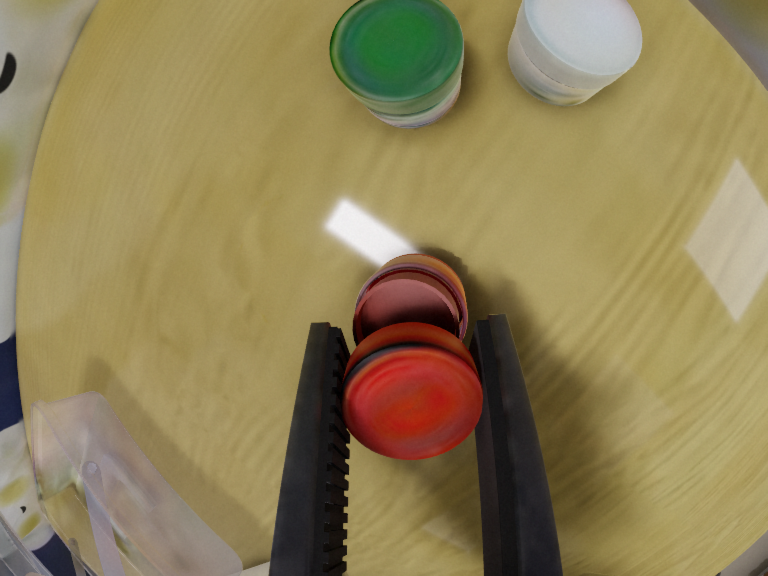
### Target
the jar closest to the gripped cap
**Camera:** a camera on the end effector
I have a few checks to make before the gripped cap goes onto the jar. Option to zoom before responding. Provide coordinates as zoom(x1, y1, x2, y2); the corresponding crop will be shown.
zoom(210, 220, 530, 540)
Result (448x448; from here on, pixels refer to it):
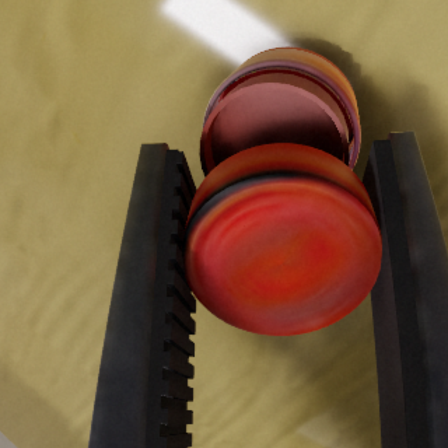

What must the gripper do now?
Swing the gripped cap's tail end 8.1° left, pivoting on its leading end. Move the gripped cap 5.1 mm left and 10.9 mm toward the camera. Then push it straight on.

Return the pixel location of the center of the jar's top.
(273, 157)

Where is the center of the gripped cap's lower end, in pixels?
(281, 227)

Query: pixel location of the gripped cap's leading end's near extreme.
(306, 144)

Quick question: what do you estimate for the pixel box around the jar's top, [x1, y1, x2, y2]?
[199, 82, 349, 224]

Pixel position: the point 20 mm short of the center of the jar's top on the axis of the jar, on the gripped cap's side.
(255, 204)

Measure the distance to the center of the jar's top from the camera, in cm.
9.1 cm

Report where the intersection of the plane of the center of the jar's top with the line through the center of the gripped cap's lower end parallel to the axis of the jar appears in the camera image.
(284, 215)

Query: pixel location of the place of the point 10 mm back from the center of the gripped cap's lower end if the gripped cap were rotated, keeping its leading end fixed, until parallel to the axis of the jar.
(274, 256)

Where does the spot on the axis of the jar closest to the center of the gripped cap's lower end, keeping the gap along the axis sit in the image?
(269, 167)

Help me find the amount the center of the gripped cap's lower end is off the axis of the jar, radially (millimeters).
12.0
